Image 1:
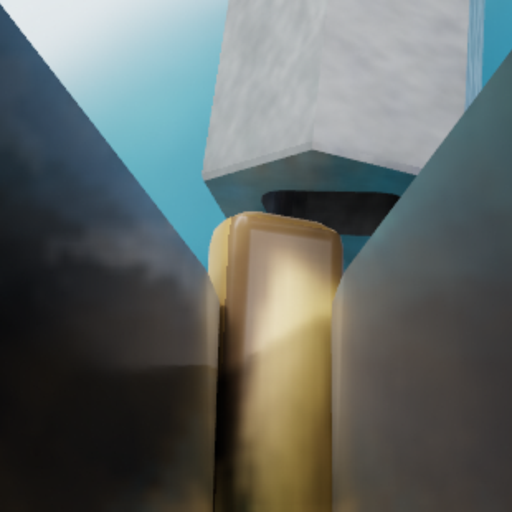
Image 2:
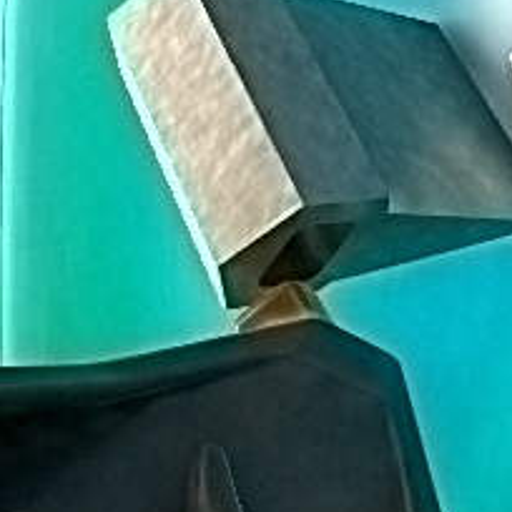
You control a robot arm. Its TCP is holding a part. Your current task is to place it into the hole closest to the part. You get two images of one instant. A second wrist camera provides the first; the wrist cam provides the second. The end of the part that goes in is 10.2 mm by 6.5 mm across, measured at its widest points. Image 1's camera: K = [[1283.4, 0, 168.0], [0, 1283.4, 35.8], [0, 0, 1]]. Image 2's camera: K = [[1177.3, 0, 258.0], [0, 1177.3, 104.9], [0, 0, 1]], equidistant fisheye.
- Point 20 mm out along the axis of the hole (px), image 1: (317,454)
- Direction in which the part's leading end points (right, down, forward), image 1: [0.07, -0.88, 0.46]
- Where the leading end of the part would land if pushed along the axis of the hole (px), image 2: (256,279)
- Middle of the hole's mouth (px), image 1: (340,214)

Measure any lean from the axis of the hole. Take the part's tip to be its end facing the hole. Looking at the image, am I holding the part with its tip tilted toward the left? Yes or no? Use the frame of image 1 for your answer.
Yes

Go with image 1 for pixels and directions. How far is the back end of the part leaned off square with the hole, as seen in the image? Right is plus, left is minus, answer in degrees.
5°
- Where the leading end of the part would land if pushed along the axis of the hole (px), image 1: (281,187)
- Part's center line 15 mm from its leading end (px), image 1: (270,413)

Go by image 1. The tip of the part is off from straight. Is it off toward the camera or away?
toward

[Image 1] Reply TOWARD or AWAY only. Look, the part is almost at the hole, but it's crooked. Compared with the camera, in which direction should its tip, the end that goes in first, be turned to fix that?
AWAY
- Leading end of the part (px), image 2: (267,303)
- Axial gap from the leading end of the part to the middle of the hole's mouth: 3.3 mm
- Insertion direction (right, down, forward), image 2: [-0.38, -0.76, 0.53]
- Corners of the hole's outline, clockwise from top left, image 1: (254,189), (409,192), (423,237), (277,233)
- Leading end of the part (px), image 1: (276,225)
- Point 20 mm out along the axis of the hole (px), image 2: (379,404)

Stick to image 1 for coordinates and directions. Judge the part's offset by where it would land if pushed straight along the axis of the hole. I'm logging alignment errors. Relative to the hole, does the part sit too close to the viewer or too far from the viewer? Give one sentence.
It sits too close to the viewer.

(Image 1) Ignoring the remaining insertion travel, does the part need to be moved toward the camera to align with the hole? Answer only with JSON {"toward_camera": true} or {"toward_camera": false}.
{"toward_camera": false}

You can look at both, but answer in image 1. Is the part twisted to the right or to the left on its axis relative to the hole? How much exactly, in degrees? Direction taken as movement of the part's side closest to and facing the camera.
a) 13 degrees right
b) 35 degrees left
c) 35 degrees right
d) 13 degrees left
c

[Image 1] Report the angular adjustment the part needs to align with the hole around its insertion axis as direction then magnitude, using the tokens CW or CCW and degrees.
CCW 35
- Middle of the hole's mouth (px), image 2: (305,255)

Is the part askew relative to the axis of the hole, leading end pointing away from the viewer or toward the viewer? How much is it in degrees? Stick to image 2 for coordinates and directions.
0 degrees
